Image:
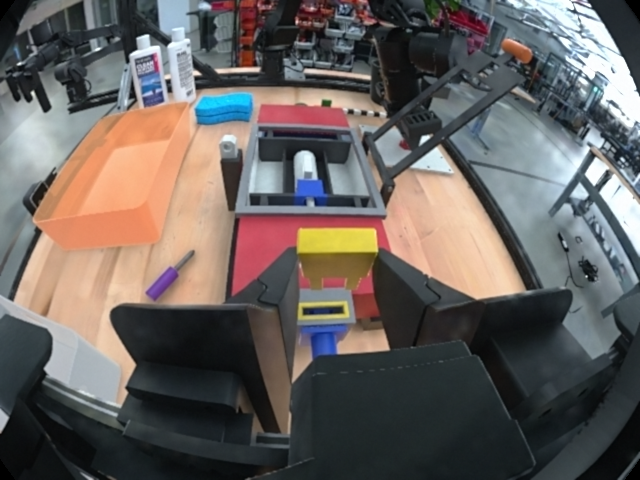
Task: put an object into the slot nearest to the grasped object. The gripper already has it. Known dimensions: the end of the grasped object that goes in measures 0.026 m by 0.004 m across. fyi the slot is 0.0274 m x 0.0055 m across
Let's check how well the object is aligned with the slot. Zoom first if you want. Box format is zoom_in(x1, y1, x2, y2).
zoom_in(260, 200, 410, 350)
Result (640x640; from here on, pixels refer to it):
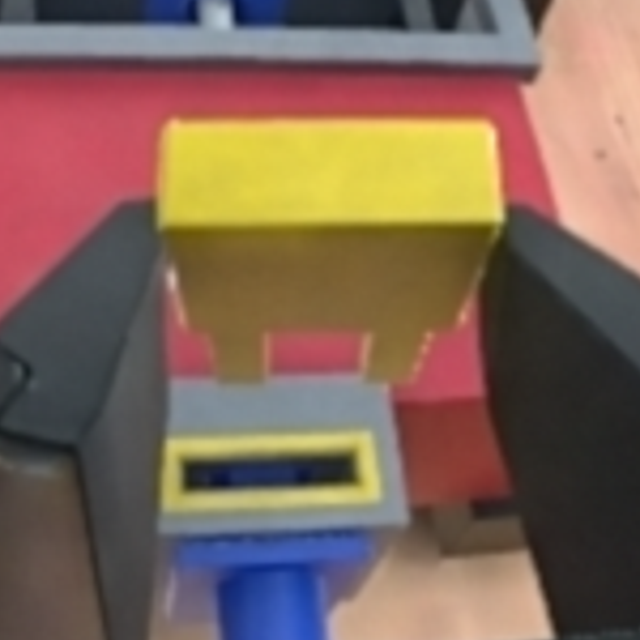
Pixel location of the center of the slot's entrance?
(270, 471)
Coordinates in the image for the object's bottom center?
(314, 379)
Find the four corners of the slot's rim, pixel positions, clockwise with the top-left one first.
(178, 454), (357, 447), (362, 485), (181, 493)
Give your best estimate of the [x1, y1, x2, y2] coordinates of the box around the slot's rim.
[178, 447, 362, 493]
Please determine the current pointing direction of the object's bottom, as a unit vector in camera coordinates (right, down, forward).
[0.02, 0.47, 0.88]
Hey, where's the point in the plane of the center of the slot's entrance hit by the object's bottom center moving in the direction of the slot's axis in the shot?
(284, 460)
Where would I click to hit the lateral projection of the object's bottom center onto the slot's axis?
(298, 391)
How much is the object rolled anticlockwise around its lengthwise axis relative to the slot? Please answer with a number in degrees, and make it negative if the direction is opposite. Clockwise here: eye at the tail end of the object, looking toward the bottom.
-5
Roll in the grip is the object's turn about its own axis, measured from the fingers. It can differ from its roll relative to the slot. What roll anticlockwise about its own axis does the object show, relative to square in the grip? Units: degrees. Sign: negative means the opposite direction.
-2
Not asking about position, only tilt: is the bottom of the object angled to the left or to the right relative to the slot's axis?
Right
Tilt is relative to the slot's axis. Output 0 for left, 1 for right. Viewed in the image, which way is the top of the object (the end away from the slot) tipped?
0
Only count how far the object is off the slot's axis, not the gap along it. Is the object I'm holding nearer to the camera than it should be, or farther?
It's farther than it should be.
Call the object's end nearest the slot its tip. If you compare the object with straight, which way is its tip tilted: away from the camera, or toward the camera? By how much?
Away from the camera, 12 degrees
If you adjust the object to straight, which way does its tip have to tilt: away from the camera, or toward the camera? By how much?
Toward the camera, 12 degrees
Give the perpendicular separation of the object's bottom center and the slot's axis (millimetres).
2.9 mm
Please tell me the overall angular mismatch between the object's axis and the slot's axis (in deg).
13°
